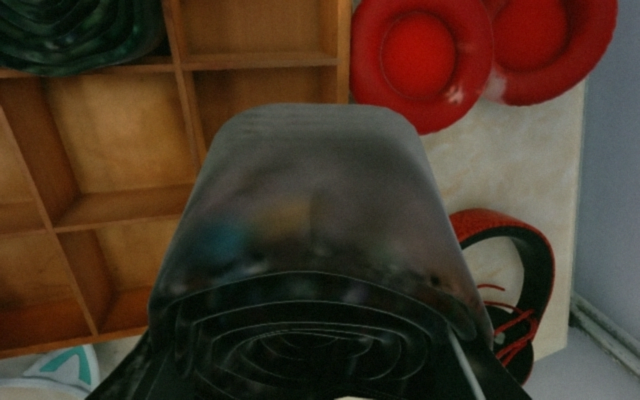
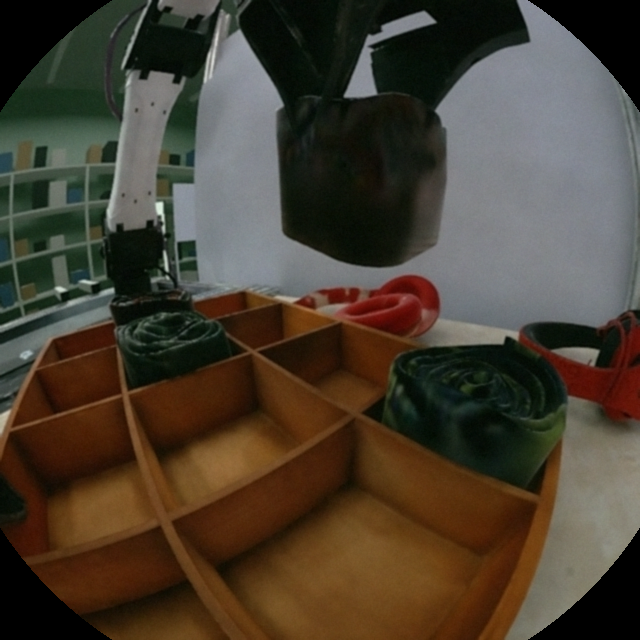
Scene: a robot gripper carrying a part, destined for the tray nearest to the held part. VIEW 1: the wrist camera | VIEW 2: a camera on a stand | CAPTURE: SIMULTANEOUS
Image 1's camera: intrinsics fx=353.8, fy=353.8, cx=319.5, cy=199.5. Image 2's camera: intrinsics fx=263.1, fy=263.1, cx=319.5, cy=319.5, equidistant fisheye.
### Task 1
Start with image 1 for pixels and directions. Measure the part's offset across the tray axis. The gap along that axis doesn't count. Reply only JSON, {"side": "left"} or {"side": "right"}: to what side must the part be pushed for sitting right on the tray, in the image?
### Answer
{"side": "left"}

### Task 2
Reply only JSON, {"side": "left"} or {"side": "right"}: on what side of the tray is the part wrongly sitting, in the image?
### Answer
{"side": "right"}

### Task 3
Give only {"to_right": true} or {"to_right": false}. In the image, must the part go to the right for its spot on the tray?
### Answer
{"to_right": false}

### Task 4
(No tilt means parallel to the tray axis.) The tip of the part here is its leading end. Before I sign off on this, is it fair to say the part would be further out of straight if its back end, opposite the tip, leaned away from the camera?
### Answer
Yes

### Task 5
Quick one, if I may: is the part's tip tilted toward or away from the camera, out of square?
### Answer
Toward

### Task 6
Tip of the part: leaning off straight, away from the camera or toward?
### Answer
Toward

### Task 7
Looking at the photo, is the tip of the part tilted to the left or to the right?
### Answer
To the right.

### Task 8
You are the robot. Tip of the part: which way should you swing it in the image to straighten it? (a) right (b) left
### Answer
b

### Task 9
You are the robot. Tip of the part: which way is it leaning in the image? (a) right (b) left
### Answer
a
